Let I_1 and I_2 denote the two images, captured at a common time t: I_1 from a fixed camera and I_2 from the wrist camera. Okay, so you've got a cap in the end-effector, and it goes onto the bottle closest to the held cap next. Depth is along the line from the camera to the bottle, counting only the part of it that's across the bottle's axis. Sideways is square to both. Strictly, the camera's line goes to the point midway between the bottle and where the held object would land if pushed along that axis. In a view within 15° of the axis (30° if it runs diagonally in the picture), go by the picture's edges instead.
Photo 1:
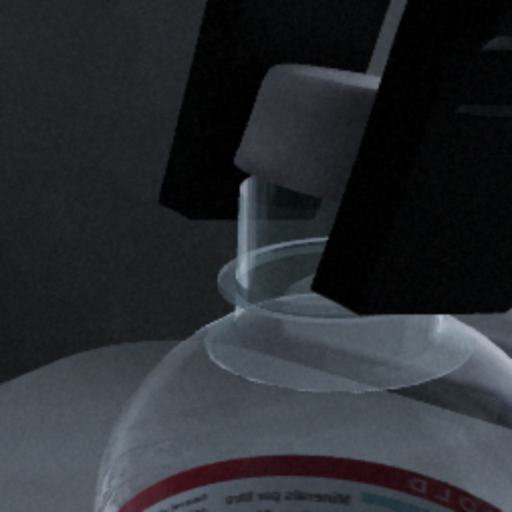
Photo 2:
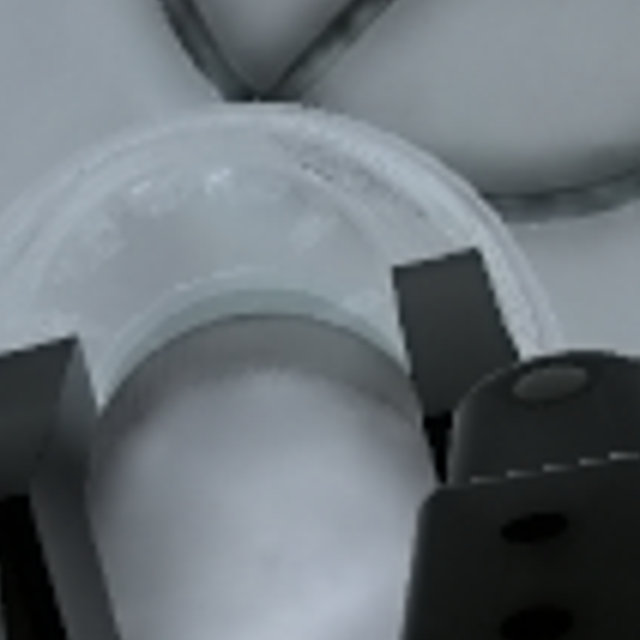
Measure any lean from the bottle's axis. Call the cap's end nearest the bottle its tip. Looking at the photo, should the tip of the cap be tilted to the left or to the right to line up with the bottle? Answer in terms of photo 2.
To the left.

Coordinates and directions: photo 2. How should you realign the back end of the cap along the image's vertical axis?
Tilt it up

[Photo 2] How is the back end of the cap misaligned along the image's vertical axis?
Tilted down

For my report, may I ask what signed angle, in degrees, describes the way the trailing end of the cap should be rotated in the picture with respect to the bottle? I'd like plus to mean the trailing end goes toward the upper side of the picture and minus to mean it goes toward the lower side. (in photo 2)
+17.4°
